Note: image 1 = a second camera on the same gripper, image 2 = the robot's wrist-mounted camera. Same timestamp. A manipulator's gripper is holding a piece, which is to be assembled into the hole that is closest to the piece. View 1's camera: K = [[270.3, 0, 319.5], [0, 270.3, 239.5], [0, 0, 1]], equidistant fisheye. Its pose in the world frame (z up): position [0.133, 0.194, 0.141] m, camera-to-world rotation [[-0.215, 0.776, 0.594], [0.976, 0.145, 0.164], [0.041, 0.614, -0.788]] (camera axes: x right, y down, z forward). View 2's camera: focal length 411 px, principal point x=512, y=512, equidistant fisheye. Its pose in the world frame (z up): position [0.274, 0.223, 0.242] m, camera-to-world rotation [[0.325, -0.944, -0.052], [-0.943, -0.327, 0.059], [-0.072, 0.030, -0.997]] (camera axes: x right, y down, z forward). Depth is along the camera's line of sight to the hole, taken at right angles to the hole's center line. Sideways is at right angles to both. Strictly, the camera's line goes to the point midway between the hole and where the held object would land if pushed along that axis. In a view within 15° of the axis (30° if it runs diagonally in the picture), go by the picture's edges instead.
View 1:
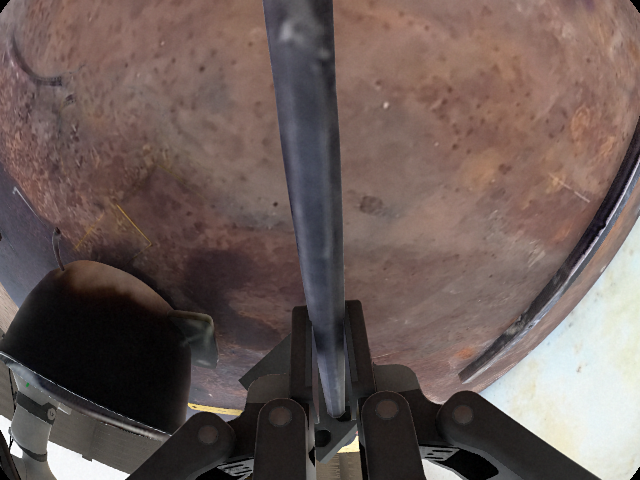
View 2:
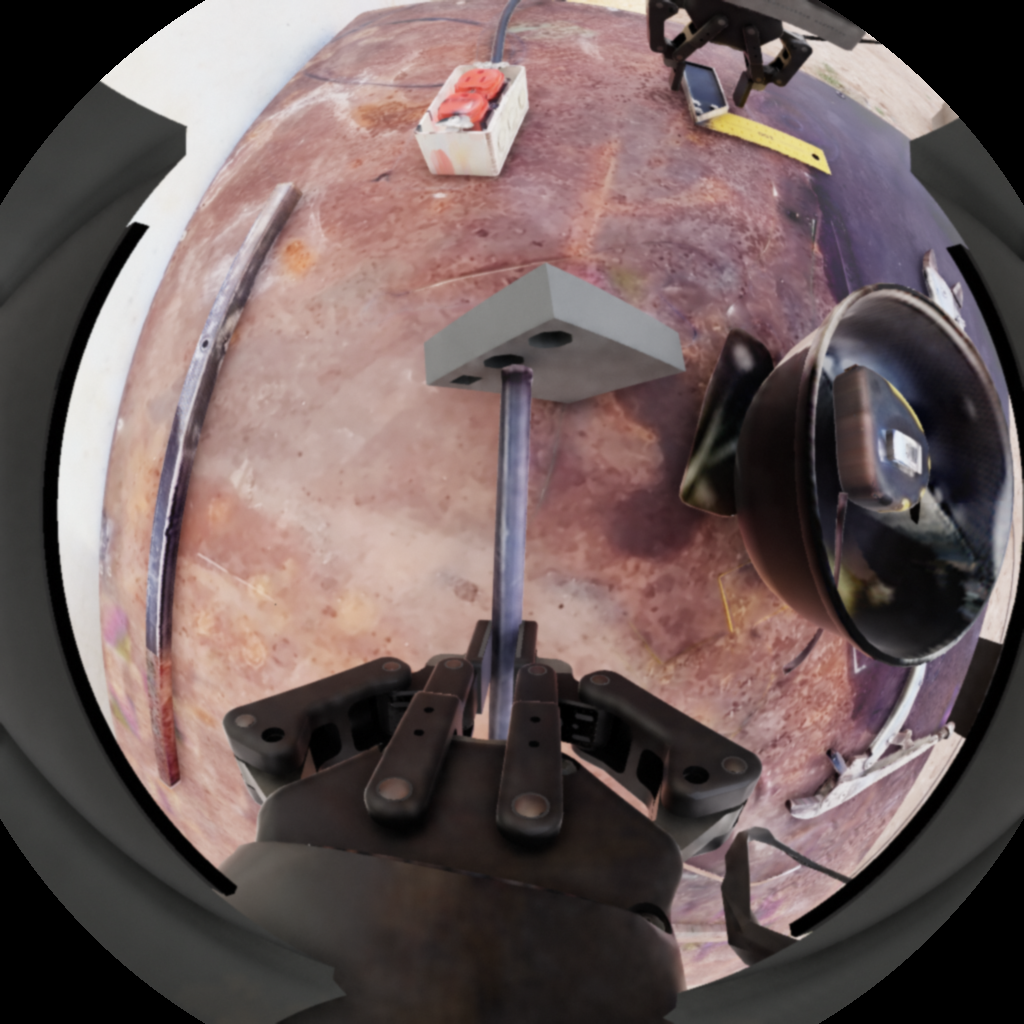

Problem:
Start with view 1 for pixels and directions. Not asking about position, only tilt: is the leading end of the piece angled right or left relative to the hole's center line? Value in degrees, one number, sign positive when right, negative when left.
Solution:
-7
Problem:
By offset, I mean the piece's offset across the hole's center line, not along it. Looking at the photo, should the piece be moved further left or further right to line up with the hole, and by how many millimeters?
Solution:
Further right, 4.0 mm
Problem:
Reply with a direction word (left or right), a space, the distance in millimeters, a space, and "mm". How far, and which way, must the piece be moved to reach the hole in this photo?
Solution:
right 4.0 mm
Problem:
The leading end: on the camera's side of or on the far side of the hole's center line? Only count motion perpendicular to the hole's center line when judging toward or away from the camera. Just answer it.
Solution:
Far side
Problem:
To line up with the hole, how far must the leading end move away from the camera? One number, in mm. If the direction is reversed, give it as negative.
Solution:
-3.2
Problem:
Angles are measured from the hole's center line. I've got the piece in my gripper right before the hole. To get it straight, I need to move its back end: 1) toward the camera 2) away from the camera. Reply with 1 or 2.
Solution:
2
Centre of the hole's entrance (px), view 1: x=343, y=411
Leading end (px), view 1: x=336, y=410
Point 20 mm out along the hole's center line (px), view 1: x=339, y=404
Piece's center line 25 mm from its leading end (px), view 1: x=335, y=400
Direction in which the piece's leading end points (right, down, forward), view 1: [0.07, 0.78, 0.62]
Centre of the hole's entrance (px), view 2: x=503, y=361
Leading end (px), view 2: x=517, y=367
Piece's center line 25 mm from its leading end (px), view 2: x=514, y=429
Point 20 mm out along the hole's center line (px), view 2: x=508, y=410
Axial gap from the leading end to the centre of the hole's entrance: 2.9 mm
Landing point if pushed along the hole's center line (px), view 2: x=516, y=361
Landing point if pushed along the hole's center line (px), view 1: x=336, y=411
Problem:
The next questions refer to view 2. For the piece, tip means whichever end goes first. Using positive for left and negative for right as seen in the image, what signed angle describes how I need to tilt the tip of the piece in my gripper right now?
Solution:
8°
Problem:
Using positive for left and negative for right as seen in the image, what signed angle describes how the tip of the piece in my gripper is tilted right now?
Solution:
-8°
